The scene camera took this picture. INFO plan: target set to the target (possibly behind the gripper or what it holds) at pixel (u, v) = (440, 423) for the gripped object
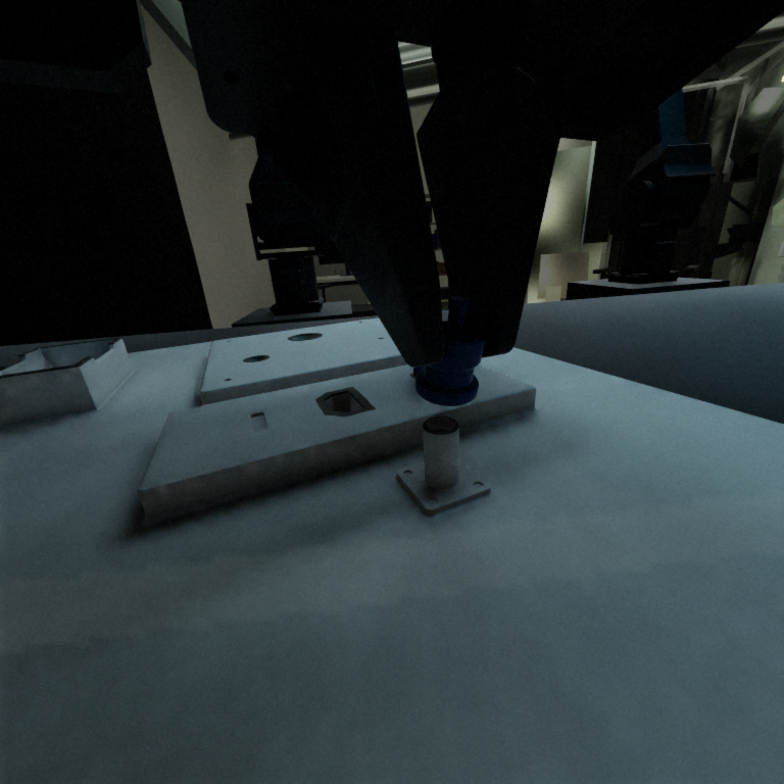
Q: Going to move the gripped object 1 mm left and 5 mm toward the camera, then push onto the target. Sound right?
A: Not yet. Swing the gripped object's tail end 7 degrees left and 9 degrees away from the camera, pivoting on its bottom. Then make that move, and slide it straight on.
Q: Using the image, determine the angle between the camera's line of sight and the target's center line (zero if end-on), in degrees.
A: 63 degrees
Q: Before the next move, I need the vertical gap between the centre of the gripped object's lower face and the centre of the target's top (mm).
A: 6 mm
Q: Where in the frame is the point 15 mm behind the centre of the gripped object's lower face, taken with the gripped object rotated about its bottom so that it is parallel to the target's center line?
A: (444, 327)
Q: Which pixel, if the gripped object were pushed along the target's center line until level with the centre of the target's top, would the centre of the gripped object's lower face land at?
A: (446, 413)
